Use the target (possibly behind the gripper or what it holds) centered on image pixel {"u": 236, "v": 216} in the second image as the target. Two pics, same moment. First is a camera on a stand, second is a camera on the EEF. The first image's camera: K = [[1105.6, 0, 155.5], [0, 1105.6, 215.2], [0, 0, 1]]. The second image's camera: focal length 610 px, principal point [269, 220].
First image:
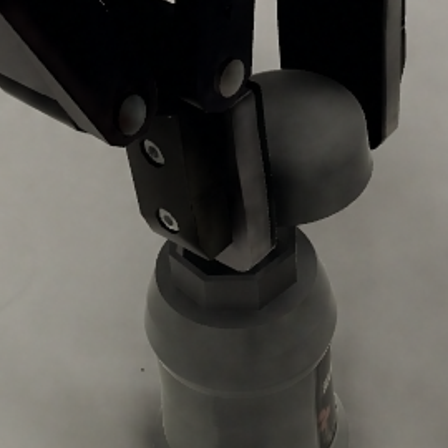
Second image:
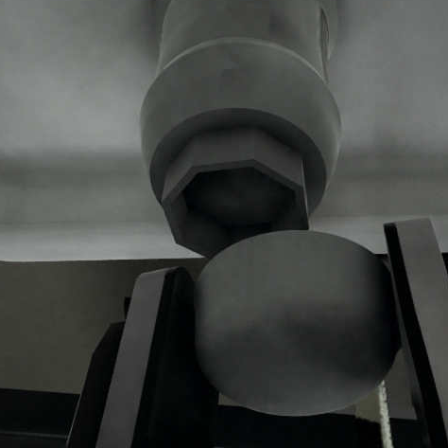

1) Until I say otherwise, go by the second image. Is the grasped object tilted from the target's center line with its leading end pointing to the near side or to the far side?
Far side
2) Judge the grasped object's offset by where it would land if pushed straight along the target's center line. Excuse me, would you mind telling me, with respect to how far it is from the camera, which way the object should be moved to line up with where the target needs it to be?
Nearer the camera
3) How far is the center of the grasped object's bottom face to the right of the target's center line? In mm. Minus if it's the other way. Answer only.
9.3
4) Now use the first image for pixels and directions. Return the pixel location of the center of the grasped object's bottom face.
[283, 165]
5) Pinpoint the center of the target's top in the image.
[232, 233]
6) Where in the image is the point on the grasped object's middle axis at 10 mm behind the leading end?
[280, 121]
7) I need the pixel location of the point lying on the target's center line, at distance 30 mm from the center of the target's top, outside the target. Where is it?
[221, 109]
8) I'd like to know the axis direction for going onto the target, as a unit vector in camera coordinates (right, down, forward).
[0.11, 0.70, 0.70]
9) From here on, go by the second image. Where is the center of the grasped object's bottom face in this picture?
[294, 303]
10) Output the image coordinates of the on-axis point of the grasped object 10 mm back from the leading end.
[296, 358]
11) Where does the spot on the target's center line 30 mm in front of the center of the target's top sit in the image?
[228, 375]
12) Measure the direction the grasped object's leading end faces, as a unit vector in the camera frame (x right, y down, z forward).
[0.01, -0.67, 0.74]
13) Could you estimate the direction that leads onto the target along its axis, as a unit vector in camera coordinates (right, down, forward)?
[0.00, -0.70, 0.71]
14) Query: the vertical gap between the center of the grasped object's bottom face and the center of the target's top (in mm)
15.0 mm
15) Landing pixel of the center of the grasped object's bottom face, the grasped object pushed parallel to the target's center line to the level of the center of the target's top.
[291, 233]
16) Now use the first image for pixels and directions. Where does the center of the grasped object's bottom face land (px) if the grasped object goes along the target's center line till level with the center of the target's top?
[286, 224]
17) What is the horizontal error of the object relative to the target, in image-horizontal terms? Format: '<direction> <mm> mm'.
right 10.0 mm
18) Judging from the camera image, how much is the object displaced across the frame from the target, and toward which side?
10.0 mm toward the right
